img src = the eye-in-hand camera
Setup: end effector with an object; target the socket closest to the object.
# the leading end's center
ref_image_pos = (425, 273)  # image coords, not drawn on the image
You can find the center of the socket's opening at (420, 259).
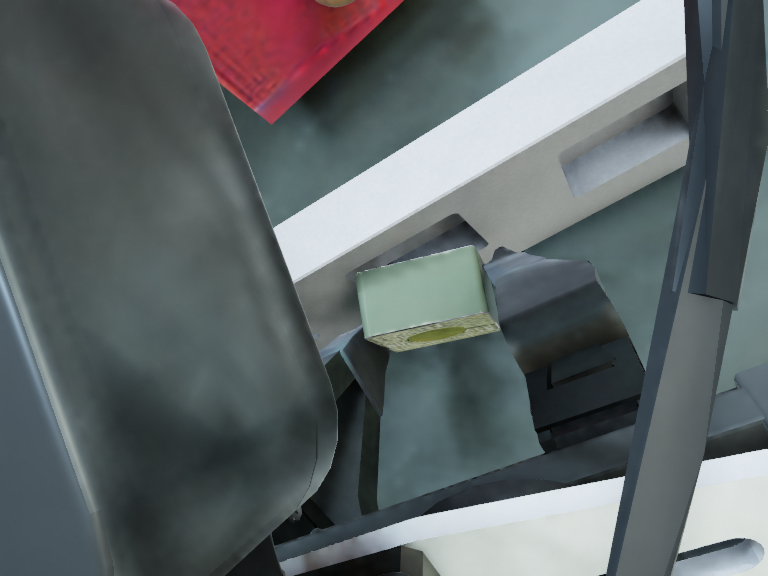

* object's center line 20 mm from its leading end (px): (436, 332)
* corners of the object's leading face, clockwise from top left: (352, 272), (474, 243), (489, 273), (386, 296)
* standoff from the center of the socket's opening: 5 mm
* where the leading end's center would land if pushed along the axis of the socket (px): (419, 259)
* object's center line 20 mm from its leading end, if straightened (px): (450, 327)
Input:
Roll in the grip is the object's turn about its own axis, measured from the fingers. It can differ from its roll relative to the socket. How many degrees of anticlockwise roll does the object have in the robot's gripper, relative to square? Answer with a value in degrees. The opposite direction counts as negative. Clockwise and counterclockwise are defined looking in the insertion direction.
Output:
-7
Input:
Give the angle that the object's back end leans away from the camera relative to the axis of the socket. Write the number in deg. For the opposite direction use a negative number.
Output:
3
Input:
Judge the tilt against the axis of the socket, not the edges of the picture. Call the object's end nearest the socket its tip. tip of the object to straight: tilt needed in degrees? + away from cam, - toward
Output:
+3°
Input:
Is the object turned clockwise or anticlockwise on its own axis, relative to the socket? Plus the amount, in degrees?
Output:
clockwise, 8°
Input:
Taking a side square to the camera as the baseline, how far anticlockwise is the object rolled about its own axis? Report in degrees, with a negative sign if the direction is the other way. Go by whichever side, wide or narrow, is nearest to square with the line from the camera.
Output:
10
